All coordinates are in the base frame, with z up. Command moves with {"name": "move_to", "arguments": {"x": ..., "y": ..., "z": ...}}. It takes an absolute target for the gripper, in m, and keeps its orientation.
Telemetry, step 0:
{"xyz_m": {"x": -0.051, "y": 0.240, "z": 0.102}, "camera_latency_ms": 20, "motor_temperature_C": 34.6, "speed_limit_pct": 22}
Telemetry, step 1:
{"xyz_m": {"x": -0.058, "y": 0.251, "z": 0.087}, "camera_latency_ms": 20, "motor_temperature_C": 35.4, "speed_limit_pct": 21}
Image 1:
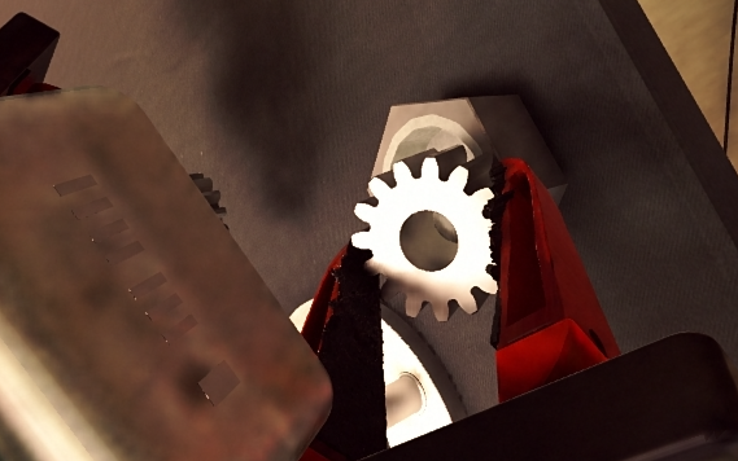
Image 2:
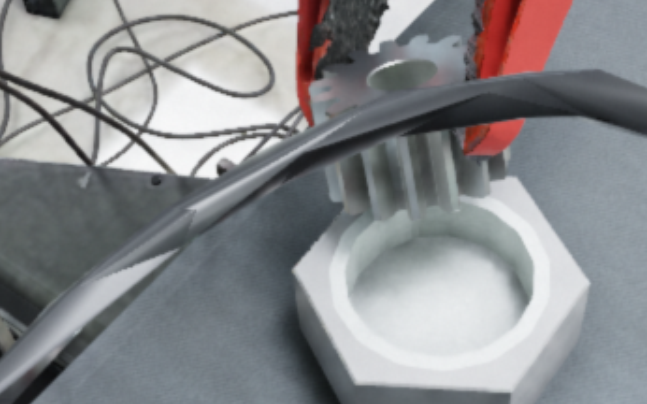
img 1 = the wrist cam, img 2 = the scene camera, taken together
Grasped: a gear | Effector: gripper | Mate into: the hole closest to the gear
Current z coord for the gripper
0.087

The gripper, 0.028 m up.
{"name": "move_to", "arguments": {"x": -0.058, "y": 0.251, "z": 0.115}}

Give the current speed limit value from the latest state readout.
21%

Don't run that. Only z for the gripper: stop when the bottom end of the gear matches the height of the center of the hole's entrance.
{"name": "move_to", "arguments": {"x": -0.058, "y": 0.251, "z": 0.076}}
